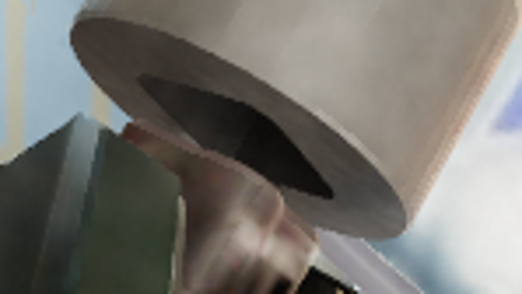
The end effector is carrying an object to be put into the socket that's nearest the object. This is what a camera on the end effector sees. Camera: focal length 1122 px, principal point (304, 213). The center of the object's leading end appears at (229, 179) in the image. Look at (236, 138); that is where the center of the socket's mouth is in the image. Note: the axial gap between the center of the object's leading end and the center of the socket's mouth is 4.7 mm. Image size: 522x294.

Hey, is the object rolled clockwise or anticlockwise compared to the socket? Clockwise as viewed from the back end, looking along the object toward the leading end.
clockwise

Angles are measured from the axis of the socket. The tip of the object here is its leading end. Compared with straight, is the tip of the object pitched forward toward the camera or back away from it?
The tip is pitched forward toward the camera.

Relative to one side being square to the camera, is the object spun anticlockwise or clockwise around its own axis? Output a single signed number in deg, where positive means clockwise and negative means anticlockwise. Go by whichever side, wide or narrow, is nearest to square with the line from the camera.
-36

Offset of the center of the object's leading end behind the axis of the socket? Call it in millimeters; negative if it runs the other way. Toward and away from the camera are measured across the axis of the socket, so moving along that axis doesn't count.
-2.4

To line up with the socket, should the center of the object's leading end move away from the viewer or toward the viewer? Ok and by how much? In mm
away, 2.4 mm

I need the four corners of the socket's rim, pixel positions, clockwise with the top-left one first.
(122, 67), (263, 107), (347, 206), (214, 162)

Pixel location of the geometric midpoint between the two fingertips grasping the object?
(190, 205)

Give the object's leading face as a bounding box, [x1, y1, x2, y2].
[117, 105, 335, 248]

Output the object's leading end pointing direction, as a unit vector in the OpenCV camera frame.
[0.51, -0.84, 0.19]

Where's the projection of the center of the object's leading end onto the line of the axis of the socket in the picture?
(213, 176)

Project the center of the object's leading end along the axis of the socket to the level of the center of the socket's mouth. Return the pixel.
(252, 140)

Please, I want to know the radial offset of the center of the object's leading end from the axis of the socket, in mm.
2.8 mm
